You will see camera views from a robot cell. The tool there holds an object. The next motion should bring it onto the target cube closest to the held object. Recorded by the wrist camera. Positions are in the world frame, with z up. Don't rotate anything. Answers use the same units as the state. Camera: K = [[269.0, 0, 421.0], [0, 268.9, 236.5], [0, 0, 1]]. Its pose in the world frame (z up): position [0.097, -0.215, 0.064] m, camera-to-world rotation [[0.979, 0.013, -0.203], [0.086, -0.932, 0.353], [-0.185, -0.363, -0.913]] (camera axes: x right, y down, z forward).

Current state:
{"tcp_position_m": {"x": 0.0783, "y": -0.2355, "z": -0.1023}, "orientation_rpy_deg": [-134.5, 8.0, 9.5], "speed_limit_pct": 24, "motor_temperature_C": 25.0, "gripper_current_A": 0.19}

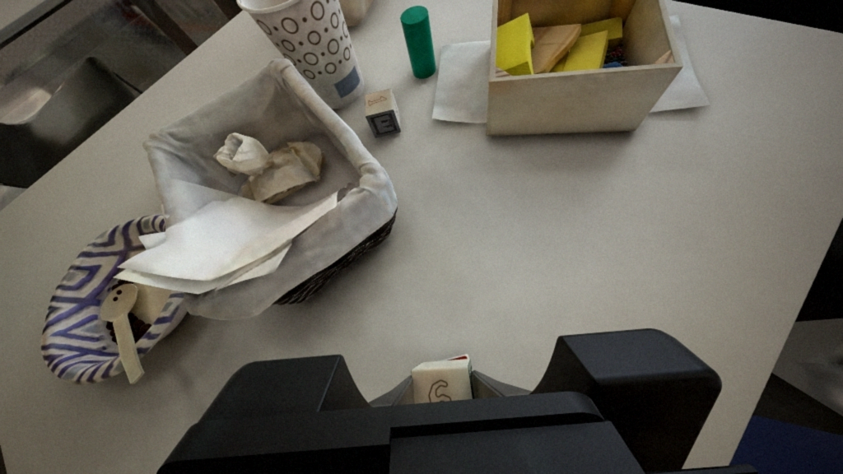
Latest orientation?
[-134.5, 8.0, 9.5]
